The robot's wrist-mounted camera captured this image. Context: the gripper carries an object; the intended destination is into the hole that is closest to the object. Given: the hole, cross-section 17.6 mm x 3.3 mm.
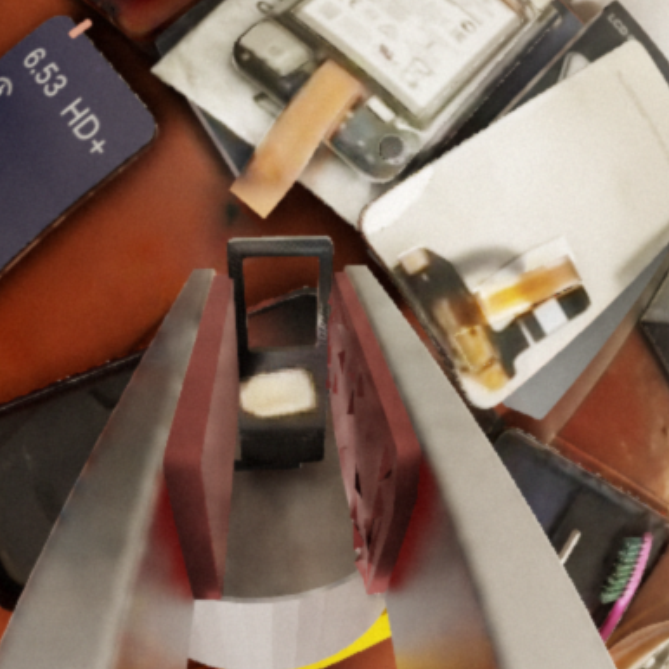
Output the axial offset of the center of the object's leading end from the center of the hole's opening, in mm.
1.1 mm

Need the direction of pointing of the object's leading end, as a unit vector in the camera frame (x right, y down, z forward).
[0.05, 0.88, 0.47]

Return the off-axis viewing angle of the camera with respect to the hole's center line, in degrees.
49°

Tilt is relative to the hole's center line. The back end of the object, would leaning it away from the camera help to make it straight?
Yes

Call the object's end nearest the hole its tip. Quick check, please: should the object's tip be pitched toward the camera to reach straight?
Yes

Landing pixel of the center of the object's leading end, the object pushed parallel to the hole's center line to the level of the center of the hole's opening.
[282, 467]

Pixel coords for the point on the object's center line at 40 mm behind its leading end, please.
[278, 267]

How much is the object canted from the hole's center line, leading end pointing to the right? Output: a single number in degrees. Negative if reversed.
1

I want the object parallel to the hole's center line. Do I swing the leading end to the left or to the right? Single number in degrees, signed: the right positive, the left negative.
-1

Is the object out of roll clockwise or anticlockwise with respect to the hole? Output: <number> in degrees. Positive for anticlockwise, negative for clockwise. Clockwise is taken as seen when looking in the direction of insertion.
-1

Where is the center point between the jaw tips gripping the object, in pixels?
[280, 332]

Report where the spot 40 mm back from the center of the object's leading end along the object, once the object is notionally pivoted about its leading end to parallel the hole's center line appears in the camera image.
[281, 262]

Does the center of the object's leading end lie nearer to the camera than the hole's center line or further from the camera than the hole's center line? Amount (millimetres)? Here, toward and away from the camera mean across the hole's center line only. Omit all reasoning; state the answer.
nearer, 0.8 mm

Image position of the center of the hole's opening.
[256, 464]
